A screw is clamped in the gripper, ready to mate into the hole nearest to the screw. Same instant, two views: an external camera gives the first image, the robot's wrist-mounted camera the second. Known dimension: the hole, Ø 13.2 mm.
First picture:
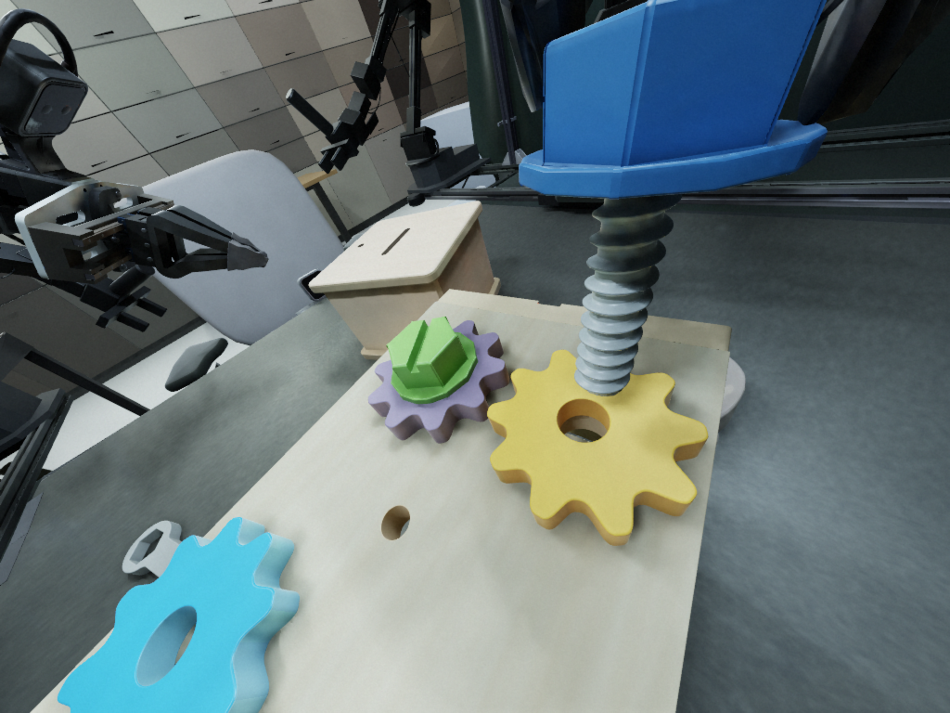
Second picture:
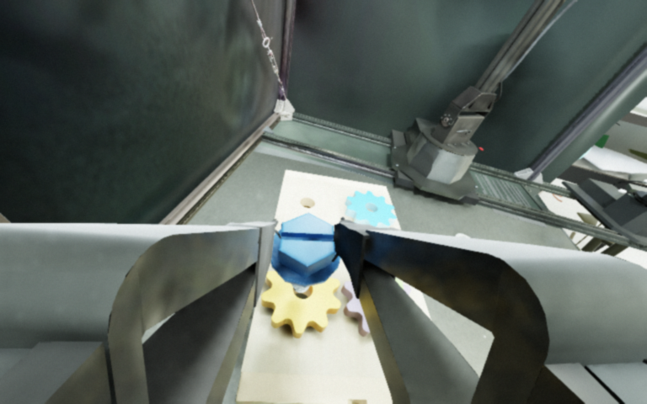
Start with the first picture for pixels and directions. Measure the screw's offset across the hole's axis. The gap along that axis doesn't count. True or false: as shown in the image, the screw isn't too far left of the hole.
True
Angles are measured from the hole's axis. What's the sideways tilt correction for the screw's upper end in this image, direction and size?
Left, 6.2°
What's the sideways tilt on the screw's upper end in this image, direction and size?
Right, 6.2°
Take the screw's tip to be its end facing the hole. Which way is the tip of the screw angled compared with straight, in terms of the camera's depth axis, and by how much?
Toward the camera, 6.9°
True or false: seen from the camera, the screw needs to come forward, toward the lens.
True
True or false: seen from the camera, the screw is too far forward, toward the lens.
False
